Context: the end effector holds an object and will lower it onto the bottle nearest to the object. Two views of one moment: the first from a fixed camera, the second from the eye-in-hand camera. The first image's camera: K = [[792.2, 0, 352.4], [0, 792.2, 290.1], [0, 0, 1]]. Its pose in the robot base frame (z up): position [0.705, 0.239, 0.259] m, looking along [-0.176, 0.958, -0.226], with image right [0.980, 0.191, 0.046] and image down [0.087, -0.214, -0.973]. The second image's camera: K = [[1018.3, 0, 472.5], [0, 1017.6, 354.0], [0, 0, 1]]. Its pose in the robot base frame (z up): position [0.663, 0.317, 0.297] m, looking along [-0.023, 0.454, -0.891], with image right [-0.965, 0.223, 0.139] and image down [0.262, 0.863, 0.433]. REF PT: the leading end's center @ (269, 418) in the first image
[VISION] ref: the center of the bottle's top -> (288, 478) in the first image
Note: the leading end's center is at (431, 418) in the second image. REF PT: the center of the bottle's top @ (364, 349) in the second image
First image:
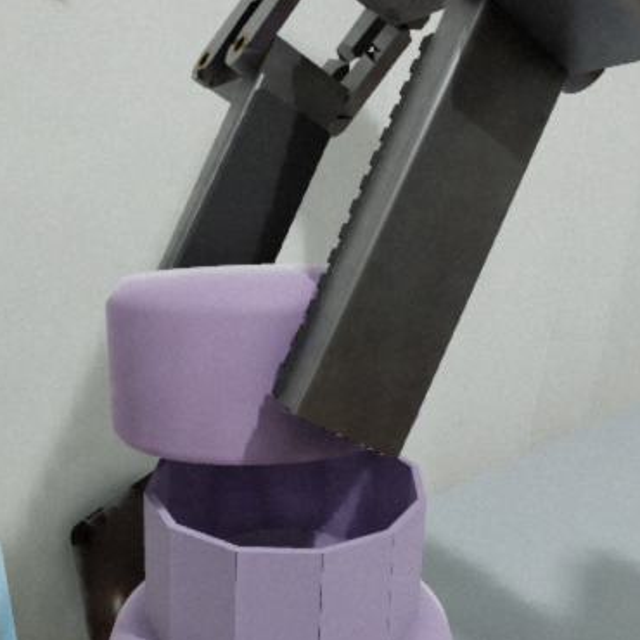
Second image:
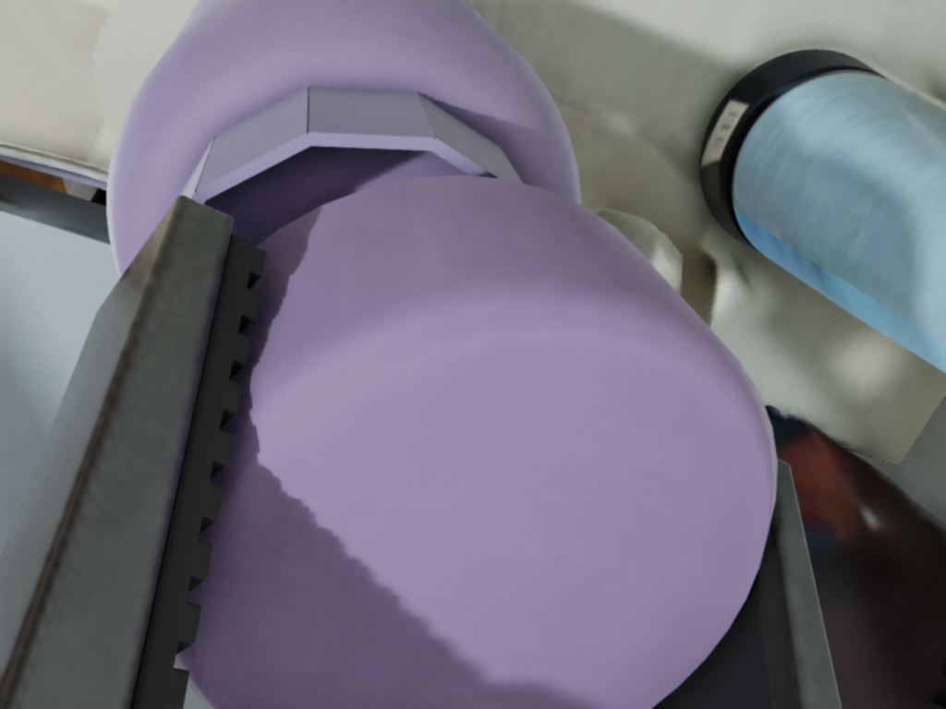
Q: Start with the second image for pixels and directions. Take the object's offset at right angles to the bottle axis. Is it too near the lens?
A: No
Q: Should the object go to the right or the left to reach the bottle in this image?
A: The left
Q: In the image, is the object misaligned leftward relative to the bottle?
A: No
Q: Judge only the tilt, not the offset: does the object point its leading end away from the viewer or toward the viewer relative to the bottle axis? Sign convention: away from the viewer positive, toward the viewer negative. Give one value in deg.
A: -6
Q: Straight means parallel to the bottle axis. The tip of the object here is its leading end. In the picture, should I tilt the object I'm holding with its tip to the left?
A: No
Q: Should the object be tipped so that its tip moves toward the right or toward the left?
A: Its tip should move toward the right.
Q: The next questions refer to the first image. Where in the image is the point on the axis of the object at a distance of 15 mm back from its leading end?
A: (267, 337)
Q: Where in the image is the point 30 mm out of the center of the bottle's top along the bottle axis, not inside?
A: (293, 316)
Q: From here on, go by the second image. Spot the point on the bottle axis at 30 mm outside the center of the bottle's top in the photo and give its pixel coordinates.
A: (379, 500)
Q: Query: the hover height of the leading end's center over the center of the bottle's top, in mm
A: 8.6
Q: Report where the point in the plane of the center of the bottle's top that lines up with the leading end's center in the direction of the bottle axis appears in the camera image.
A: (423, 381)
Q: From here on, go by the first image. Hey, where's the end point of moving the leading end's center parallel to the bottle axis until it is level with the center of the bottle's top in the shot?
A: (268, 461)
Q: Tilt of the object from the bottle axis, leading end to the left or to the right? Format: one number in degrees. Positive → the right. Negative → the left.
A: 3
